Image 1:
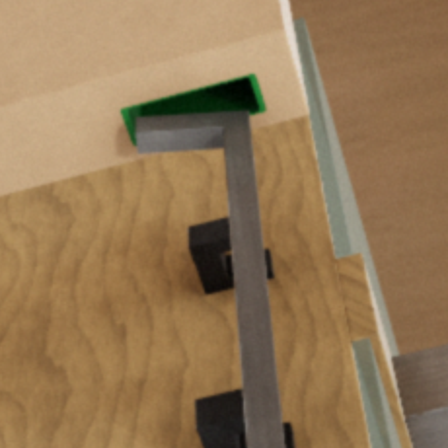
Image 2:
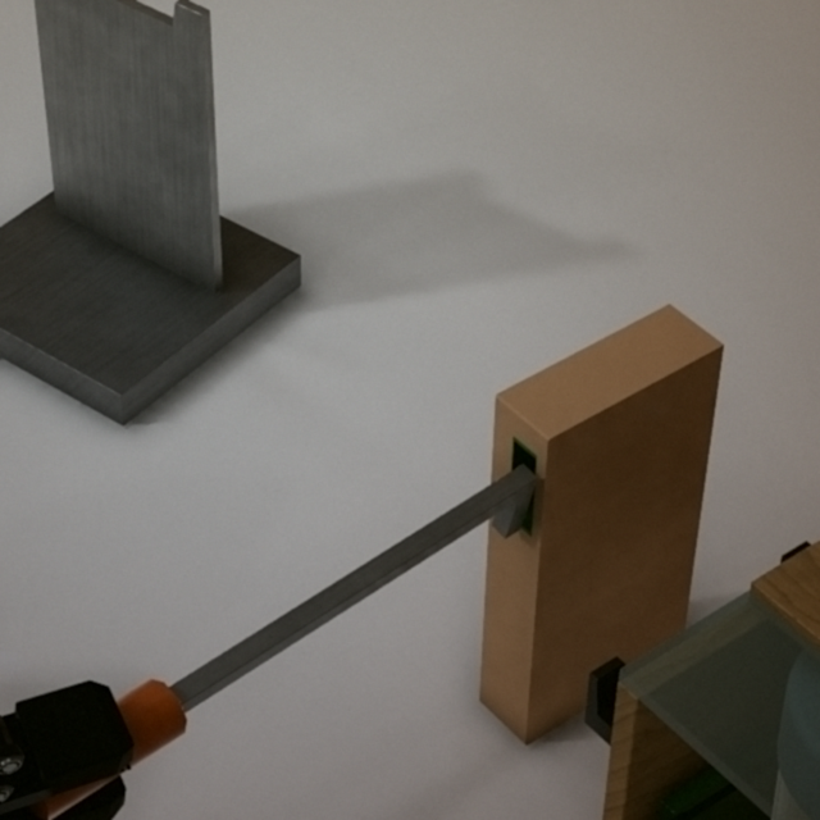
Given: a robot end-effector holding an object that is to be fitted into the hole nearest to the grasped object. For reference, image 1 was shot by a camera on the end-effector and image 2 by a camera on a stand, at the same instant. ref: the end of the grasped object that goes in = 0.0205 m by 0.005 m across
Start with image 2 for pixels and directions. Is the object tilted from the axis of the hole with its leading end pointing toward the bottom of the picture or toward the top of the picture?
up
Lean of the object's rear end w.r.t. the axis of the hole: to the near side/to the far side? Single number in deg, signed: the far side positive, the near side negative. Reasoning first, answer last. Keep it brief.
If it were straight, the object would be seen about 61° from end-on
It's seen about 60° from end-on
Its rear end leans 61 - 60 = 1° to the near side, so its leading end points to the far side
So: -1
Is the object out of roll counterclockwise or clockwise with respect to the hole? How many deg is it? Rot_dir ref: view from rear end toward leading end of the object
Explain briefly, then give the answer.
Across its leading end, its midline runs from (515, 489) to (529, 504)
Matched to the hole, that would run from (514, 490) to (530, 502)
So it's rolled about 13° clockwise
So: clockwise, 13°
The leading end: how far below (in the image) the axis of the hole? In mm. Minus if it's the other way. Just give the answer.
1.9
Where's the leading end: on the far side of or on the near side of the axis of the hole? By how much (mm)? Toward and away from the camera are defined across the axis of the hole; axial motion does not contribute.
near side, 0.6 mm
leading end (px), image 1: (193, 124)
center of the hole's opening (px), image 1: (193, 110)
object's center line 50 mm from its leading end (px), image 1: (202, 311)
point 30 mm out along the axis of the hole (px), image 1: (198, 204)
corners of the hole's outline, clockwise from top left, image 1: (126, 109), (249, 76), (260, 111), (139, 143)
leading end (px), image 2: (522, 496)
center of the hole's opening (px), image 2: (522, 487)
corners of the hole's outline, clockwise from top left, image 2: (513, 440), (536, 459), (530, 532), (509, 514)
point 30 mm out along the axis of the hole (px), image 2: (417, 544)
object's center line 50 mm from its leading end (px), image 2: (352, 604)
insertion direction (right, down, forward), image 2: [0.79, -0.40, 0.46]
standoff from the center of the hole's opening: 1.6 mm
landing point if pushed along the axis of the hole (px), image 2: (527, 493)
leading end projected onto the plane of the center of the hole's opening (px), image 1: (192, 119)
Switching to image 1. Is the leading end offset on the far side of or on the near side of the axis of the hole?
far side
